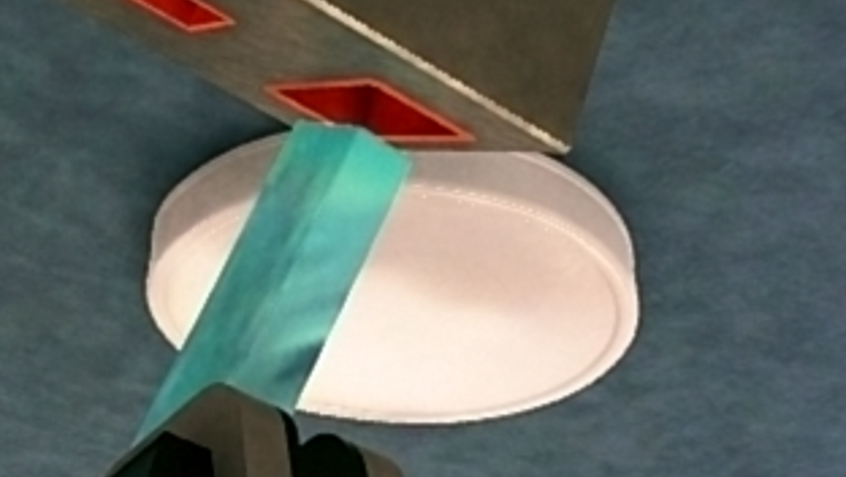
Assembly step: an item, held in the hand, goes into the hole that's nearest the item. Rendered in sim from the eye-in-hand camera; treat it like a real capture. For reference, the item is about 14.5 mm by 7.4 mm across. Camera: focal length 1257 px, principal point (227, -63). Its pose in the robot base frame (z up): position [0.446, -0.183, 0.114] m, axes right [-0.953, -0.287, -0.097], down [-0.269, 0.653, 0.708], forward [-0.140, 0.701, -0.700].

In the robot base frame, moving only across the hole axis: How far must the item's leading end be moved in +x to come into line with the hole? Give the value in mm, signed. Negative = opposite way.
-0.8

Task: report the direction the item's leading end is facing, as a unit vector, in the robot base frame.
[-0.25, -0.49, -0.83]

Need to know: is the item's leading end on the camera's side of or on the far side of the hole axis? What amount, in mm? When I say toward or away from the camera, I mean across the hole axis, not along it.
Camera's side, 2.8 mm

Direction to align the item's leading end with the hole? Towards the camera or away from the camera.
Away

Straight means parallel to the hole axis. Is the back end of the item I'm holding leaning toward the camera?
No.

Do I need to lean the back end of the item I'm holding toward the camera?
Yes.

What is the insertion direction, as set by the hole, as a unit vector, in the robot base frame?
[-0.16, -0.43, -0.89]

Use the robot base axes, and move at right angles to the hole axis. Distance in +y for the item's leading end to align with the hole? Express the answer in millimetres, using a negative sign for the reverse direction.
2.4

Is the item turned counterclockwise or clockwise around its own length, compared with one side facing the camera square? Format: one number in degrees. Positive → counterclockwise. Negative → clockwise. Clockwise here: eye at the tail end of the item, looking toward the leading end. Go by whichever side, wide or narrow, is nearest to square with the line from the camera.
-28

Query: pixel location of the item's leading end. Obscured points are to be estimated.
(353, 138)

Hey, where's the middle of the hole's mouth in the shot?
(364, 112)

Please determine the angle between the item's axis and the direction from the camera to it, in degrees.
79°

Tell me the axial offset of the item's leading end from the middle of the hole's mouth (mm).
3.8 mm

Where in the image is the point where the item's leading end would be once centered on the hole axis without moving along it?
(352, 144)

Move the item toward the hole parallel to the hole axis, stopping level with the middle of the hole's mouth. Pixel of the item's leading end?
(365, 105)
